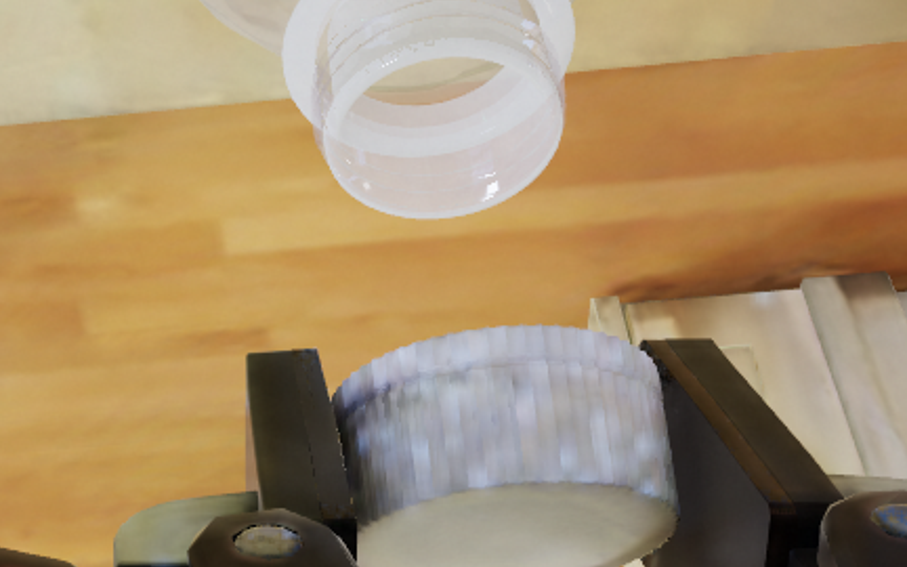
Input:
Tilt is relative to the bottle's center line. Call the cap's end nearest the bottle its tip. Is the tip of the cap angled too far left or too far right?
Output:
Too far right

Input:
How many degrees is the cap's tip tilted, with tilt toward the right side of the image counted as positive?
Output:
2°

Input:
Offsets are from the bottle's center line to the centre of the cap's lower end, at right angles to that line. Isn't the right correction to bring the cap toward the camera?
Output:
Yes

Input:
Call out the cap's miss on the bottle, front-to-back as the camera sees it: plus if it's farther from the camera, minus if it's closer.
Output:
+1.6 mm

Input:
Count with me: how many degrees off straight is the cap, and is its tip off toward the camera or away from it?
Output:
14 degrees, toward the camera.

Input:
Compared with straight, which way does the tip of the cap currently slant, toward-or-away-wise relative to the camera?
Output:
Toward the camera

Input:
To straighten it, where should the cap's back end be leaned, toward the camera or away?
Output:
It should be leaned toward the camera.
